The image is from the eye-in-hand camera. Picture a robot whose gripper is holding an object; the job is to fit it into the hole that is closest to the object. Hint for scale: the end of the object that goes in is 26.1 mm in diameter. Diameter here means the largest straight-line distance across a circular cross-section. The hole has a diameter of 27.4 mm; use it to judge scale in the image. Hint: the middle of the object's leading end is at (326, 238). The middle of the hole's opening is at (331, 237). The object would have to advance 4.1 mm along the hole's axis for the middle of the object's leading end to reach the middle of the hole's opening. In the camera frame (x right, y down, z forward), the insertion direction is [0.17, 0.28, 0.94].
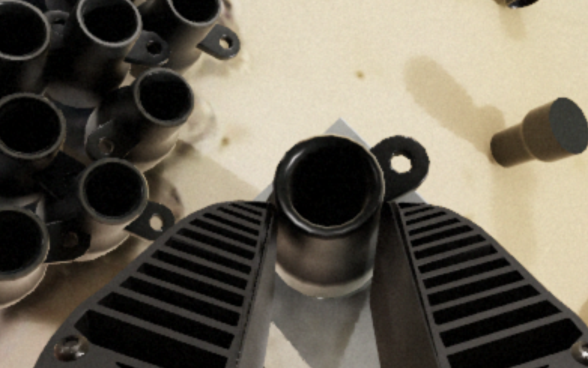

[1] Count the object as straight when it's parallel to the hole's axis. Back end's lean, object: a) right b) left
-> a

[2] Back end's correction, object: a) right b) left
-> b

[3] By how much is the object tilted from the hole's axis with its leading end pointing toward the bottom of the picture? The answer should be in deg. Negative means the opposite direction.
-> 3

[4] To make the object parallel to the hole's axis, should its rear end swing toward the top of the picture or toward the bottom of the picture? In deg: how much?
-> down, 3°

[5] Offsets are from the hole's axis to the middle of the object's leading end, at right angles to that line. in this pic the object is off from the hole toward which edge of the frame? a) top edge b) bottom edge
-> b

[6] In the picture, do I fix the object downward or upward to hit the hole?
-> Fix it upward in the picture.

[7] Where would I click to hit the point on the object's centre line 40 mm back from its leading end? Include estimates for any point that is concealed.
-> (328, 186)

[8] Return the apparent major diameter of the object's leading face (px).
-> 119 px

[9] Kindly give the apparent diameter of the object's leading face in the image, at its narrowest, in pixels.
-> 116 px

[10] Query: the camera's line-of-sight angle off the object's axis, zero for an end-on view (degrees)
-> 12°

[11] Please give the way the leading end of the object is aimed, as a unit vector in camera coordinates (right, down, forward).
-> [-0.07, 0.34, 0.94]

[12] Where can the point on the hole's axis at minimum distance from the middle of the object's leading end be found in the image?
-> (327, 235)

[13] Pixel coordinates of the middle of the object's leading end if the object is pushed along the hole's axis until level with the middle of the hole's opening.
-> (330, 240)
